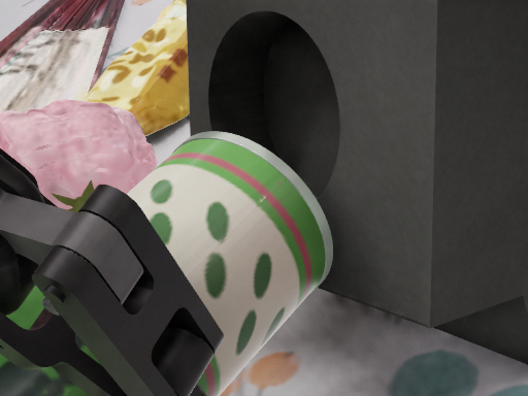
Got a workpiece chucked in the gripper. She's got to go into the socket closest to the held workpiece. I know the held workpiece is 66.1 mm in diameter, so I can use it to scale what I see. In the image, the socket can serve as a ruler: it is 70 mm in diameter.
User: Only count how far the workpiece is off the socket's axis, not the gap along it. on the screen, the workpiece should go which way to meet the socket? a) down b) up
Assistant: b
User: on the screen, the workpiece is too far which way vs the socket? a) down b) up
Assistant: a
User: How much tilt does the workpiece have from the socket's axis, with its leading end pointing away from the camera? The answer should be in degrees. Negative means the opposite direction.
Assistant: 5.4
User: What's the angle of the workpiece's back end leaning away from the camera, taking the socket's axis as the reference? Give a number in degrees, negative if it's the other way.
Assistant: -5.4
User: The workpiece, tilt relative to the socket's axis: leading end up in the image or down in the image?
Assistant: Up
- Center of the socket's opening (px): (269,114)
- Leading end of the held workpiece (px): (249,214)
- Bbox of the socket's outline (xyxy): [208, 10, 340, 213]
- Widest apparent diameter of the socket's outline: 205 px
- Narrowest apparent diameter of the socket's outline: 128 px
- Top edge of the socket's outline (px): (250,13)
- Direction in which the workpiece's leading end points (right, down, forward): [0.56, -0.56, 0.61]
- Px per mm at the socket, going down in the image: 2.9
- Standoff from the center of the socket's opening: 15.6 mm
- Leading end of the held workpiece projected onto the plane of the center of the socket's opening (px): (284,206)
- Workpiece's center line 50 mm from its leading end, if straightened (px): (123,244)
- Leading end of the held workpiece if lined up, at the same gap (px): (234,119)
